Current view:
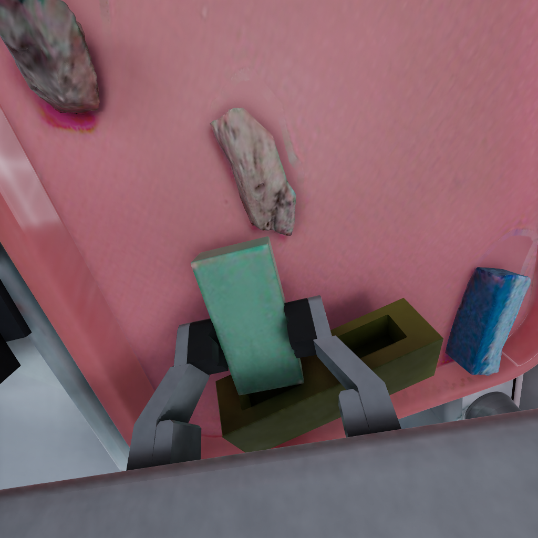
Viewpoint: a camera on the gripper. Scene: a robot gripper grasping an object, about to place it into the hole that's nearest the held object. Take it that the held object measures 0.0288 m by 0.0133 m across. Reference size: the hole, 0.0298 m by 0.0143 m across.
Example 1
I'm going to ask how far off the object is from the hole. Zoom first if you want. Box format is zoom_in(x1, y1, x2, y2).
zoom_in(130, 230, 380, 480)
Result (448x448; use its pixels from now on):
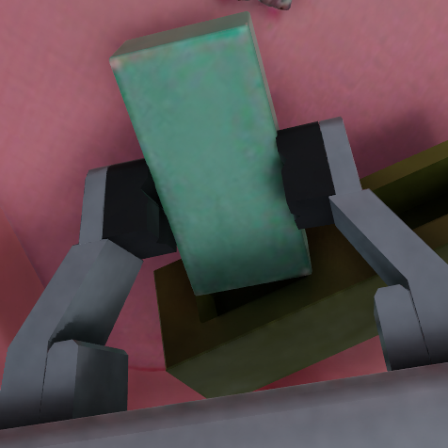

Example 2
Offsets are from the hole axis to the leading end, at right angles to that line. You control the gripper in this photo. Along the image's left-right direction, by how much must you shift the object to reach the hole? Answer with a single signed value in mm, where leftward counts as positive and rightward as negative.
+3.4 mm
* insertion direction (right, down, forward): [0.30, 0.70, 0.65]
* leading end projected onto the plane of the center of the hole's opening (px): [260, 276]
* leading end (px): [253, 266]
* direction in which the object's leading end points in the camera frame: [0.24, 0.92, 0.32]

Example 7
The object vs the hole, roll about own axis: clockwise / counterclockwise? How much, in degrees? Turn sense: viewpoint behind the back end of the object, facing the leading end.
clockwise, 11°

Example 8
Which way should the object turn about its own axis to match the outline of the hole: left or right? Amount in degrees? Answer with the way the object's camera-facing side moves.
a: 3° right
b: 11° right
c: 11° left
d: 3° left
b
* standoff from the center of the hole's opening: 0.0060 m

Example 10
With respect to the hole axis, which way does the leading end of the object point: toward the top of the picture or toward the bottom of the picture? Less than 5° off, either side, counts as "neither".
down

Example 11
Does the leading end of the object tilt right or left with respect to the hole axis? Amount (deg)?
left, 2°
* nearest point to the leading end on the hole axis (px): [240, 263]
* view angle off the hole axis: 29°
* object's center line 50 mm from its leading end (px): [197, 85]

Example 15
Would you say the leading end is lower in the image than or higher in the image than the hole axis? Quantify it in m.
lower, 0.0012 m

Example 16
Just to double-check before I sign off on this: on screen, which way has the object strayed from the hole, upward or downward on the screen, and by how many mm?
Downward, 1.2 mm

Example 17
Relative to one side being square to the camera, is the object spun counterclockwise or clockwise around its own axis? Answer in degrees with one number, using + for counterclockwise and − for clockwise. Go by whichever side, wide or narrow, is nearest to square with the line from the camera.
-13
